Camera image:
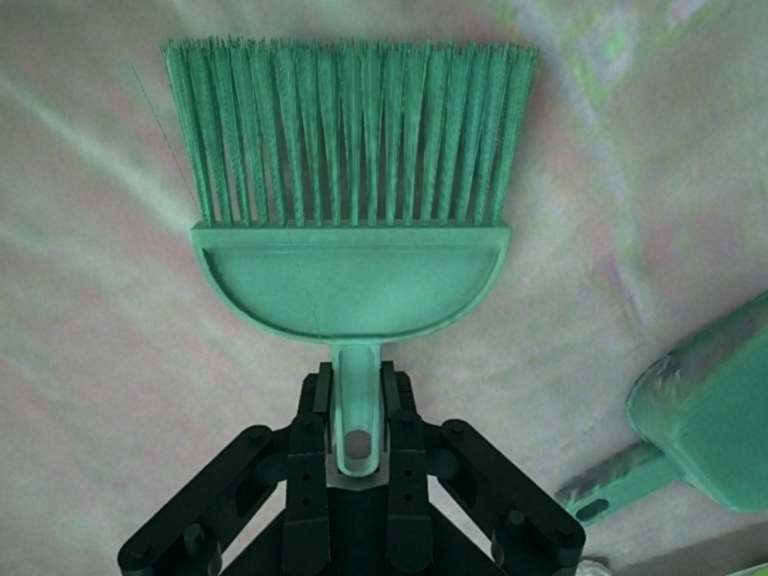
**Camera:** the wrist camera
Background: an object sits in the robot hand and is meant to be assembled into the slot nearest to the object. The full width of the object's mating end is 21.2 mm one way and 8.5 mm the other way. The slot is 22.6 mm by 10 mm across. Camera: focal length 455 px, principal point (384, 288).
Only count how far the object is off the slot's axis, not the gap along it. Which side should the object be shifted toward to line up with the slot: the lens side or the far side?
the far side
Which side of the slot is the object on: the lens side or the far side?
the lens side
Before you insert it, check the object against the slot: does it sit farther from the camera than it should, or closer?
Closer
